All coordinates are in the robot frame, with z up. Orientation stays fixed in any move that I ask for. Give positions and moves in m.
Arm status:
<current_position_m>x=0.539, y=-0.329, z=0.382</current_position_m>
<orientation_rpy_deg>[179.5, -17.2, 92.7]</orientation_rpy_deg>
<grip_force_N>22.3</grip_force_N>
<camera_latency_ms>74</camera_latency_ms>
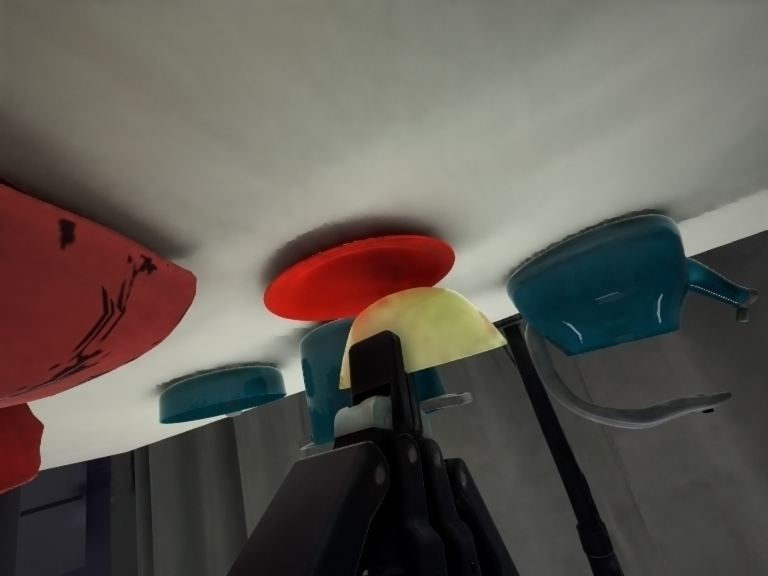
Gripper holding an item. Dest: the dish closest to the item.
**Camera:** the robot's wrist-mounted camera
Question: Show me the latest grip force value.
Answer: 22.3 N
